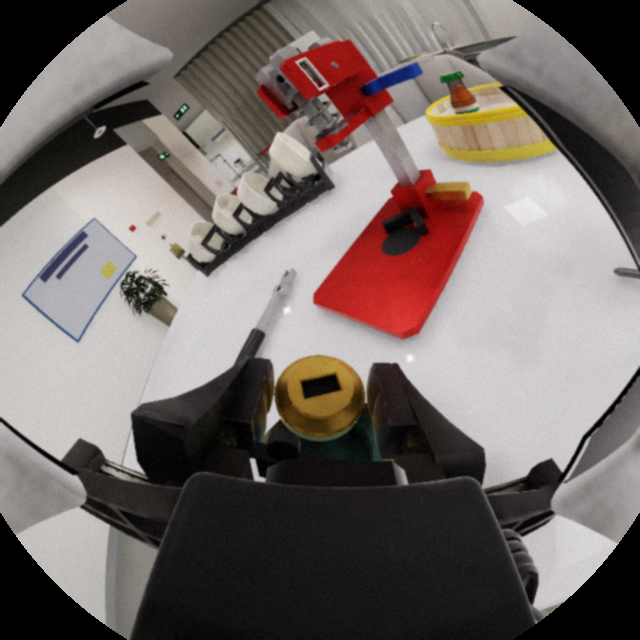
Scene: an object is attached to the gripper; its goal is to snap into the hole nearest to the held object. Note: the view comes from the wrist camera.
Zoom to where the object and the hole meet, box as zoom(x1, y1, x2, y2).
zoom(190, 280, 440, 530)
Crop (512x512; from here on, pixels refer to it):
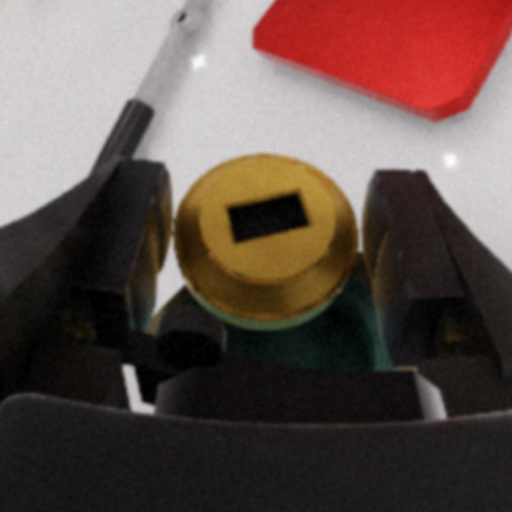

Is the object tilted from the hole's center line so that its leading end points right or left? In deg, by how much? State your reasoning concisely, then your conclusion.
Leading end at [264, 246]
10 mm back along its center line: [266, 229]
If it were straight, that would be at [262, 225]
The difference has a component of 3.8 px right
At about 4.38 px/mm, that's 3.8 / 4.38 = 0.9 mm
Its rear end leans asin(0.9 / 10) = 5° that way, so its leading end points left
Answer: left, 5 degrees

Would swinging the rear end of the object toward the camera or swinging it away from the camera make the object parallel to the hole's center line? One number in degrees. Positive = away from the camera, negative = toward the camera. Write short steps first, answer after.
If it were straight, the object would be seen about 28° from end-on
It's seen about 23° from end-on
Its rear end leans 28 - 23 = 5° toward the camera, so its leading end points away from the camera
Answer: +5

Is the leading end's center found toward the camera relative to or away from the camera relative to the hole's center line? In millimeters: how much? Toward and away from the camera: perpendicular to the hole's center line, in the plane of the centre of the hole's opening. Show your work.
Leading end at [264, 246], hole at [278, 357]
Gap along the axis ≈ 6.6 mm
Pushed straight in, it lands at [266, 258]
Its miss has a component of 100.7 px away from the camera
Scale that way ≈ 3.74 px/mm
Offset = 100.7 / 3.74 = 26.9 mm
Answer: away, 26.9 mm

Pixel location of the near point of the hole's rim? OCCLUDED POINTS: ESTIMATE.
[292, 449]

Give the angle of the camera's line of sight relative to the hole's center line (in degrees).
16 degrees

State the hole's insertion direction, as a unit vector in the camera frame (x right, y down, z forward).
[0.06, 0.72, 0.69]

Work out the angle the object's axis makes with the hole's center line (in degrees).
8 degrees
